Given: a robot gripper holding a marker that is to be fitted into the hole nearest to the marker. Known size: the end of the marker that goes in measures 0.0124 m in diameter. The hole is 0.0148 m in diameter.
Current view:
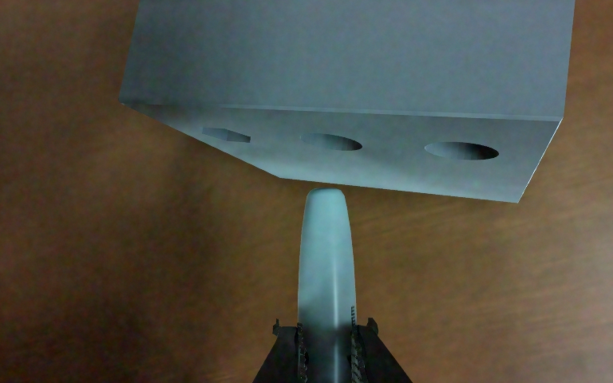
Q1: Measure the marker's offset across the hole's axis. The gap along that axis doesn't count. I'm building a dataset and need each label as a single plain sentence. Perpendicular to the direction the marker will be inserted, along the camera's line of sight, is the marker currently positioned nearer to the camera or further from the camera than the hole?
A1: It is positioned nearer to the camera.
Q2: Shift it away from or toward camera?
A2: Away
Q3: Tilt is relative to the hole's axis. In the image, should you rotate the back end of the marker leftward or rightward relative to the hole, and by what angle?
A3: Leftward, 9.7°
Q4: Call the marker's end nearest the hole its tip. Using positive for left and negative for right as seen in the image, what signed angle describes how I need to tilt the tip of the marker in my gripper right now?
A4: -9.7°
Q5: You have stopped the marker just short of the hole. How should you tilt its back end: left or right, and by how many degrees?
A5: Left, 9.7°
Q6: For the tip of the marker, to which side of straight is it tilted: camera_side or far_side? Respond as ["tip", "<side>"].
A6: ["tip", "camera_side"]
